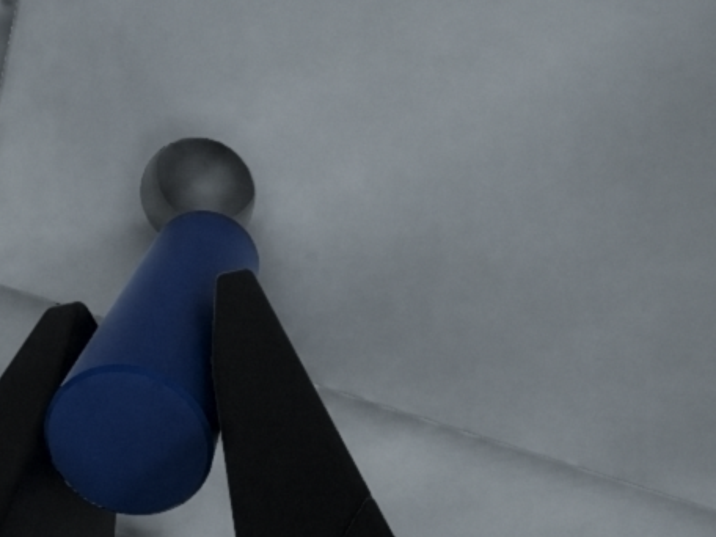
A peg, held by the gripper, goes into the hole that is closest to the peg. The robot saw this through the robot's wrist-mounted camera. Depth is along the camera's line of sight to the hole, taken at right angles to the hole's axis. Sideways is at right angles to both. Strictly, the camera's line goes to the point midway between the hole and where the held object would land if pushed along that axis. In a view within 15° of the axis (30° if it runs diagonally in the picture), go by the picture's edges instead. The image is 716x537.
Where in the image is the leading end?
(205, 261)

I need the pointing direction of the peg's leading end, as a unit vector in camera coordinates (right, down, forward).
[0.14, -0.32, 0.94]

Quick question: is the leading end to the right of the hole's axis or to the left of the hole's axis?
right

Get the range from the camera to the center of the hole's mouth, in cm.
12.6 cm

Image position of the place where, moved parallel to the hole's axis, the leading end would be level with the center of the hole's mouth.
(207, 255)

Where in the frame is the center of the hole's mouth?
(197, 194)

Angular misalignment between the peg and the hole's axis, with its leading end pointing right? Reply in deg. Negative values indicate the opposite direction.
+1

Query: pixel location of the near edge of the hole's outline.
(218, 142)

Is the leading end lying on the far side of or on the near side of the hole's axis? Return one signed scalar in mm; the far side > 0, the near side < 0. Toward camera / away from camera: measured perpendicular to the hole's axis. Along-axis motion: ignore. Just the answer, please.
+8.2

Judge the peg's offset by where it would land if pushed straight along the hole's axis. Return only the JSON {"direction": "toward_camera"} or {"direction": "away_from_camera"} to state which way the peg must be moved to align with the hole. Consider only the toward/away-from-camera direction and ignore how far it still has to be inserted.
{"direction": "toward_camera"}

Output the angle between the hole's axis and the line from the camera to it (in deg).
17

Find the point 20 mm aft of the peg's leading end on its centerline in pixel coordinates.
(182, 316)

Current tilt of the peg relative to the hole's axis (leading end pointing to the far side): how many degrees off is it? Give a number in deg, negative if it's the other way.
-1

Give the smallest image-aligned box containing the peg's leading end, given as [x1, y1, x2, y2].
[152, 209, 259, 312]

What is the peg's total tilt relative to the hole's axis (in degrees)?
2
